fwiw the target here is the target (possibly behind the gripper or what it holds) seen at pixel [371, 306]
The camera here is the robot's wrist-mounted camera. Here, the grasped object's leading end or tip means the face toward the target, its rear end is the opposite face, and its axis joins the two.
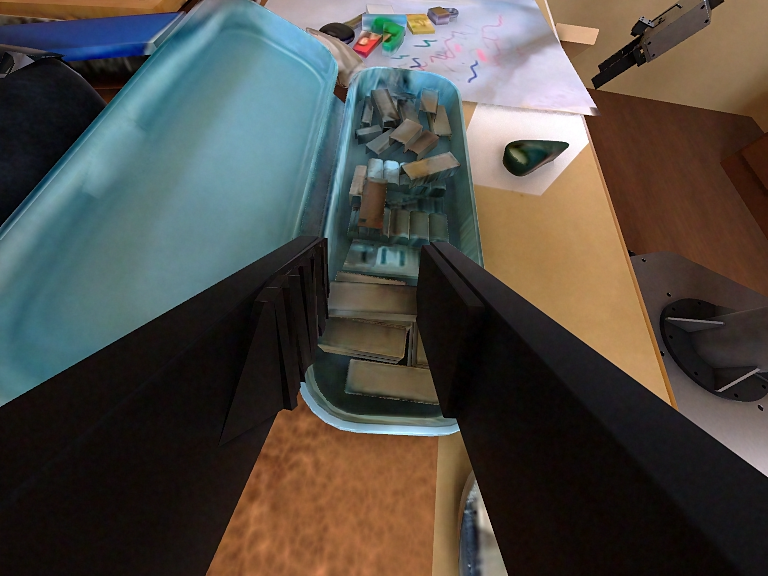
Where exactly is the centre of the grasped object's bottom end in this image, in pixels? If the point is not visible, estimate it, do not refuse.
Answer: [373, 304]
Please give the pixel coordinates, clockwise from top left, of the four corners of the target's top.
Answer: [333, 286], [415, 299], [412, 328], [326, 313]
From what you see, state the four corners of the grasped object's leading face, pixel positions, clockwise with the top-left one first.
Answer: [332, 288], [414, 293], [415, 321], [328, 316]
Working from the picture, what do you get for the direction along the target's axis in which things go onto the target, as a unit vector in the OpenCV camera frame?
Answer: [-0.07, 0.40, 0.91]
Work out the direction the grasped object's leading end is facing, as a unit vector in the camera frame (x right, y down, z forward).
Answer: [-0.06, 0.48, 0.87]
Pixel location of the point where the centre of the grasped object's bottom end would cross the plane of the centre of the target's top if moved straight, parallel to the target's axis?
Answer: [373, 305]
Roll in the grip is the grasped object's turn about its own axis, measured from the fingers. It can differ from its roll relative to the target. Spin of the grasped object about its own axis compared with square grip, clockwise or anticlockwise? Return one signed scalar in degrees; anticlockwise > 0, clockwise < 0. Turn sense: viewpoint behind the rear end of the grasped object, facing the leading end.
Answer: -1.6
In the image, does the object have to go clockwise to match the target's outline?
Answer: Yes.
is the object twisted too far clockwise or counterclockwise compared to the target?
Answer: counterclockwise
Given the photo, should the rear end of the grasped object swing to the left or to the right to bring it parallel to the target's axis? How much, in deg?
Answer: 1.4° right
